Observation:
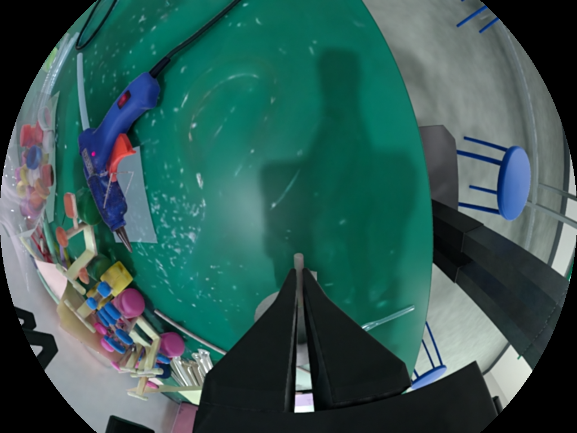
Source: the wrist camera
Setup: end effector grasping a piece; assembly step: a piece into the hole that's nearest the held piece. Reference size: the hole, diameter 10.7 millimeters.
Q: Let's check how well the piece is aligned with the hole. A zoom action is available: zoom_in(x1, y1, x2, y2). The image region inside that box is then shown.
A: zoom_in(260, 220, 360, 320)
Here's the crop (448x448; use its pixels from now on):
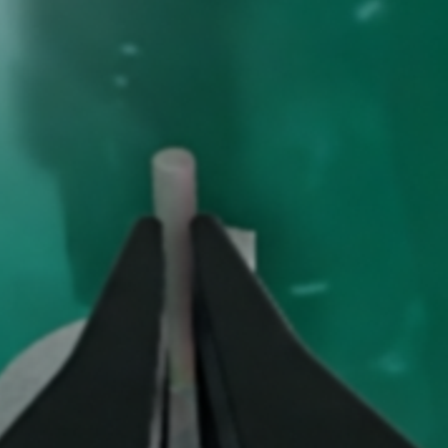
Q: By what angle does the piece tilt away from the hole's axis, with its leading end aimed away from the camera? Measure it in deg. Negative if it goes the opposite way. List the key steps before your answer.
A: Leading end at (180, 377)
30 mm back along its center line: (175, 210)
If it were straight, that would be at (168, 198)
The difference has a component of 12.5 px nearer to the camera
At about 4.52 px/mm, that's 12.5 / 4.52 = 2.8 mm
Its tail end leans asin(2.8 / 30) = 5° that way, so its leading end points further from the camera
Answer: 5
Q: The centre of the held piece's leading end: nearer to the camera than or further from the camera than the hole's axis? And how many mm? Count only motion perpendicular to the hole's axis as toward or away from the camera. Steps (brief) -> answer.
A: Leading end at (180, 377), hole at (152, 414)
Gap along the axis ≈ 4.9 mm
Pushed straight in, it lands at (182, 401)
Its miss has a component of 10.7 px further from the camera
Scale that way ≈ 4.94 px/mm
Offset = 10.7 / 4.94 = 2.2 mm
Answer: Further, 2.2 mm
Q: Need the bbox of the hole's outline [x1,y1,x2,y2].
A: [114, 388, 191, 442]
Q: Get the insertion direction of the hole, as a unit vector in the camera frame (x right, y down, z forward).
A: [0.08, 0.95, 0.32]
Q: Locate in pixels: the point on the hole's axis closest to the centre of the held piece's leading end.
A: (150, 390)
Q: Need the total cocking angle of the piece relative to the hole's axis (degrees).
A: 5°
